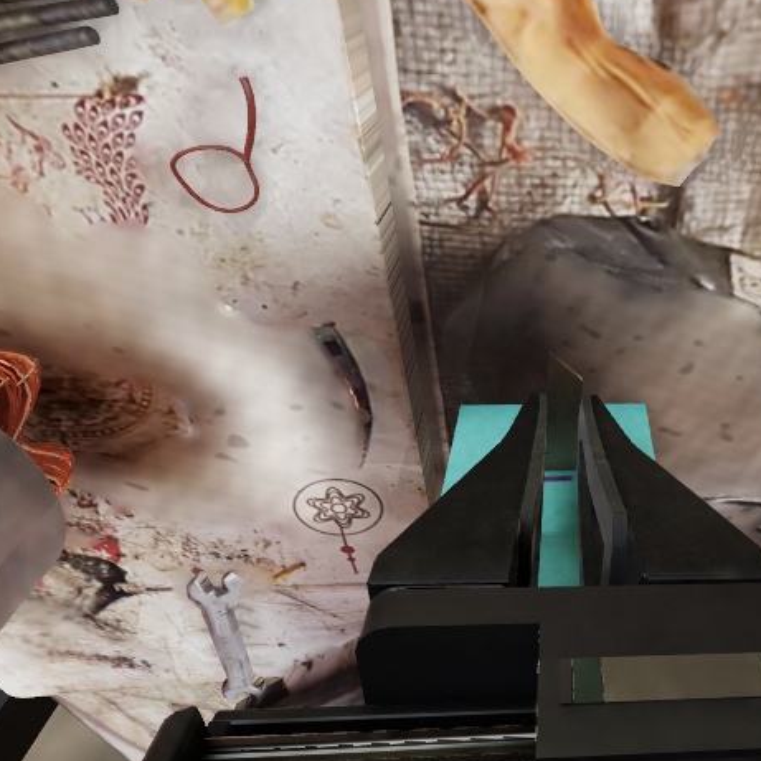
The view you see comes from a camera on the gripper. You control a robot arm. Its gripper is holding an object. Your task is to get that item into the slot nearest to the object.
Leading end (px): (557, 469)
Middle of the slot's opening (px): (552, 478)
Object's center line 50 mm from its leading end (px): (562, 385)
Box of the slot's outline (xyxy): [533, 476, 571, 481]
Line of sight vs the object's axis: 26 degrees
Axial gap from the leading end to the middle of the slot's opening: 1.2 mm
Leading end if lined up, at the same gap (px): (552, 476)
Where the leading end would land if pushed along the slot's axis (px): (557, 472)

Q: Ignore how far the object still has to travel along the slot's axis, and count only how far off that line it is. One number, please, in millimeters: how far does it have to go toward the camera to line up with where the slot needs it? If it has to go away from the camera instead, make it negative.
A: +2.5 mm

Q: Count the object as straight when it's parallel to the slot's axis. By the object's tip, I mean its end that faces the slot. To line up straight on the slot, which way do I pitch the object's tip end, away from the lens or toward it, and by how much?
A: Toward the lens, 11°

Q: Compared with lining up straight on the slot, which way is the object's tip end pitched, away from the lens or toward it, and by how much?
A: Away from the lens, 11°
